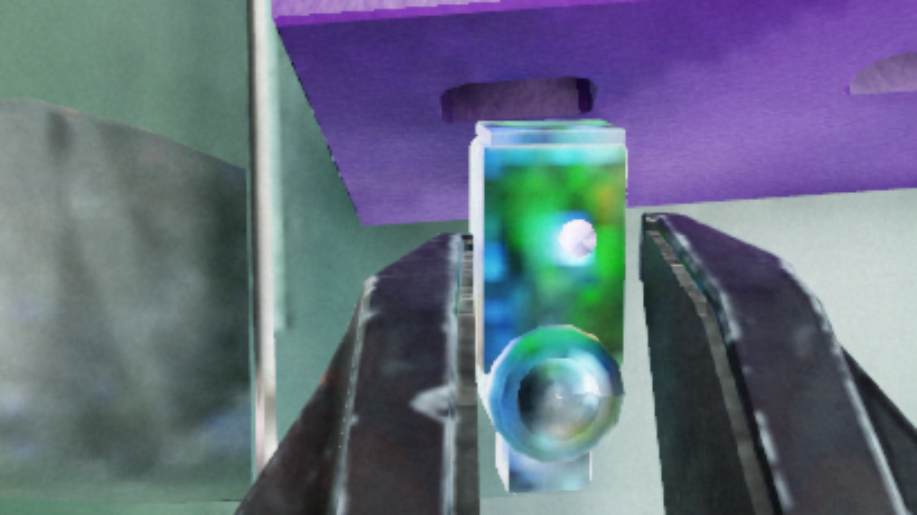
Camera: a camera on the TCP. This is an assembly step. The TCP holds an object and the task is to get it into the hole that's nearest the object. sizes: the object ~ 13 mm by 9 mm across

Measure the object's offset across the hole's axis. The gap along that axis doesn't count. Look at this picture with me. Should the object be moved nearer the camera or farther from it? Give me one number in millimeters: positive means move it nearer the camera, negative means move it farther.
-4 mm
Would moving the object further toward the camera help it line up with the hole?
No
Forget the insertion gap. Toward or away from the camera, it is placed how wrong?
Too much toward the camera
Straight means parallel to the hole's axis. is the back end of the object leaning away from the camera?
yes
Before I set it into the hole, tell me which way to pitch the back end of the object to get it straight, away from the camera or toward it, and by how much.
Toward the camera by 24°
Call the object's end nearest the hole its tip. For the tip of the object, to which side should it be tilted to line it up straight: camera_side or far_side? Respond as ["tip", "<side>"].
["tip", "far_side"]
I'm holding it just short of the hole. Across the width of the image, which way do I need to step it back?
To the left.
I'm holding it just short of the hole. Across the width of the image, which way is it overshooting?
To the right.
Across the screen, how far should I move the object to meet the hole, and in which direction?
3 mm to the left
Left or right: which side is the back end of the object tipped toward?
Left
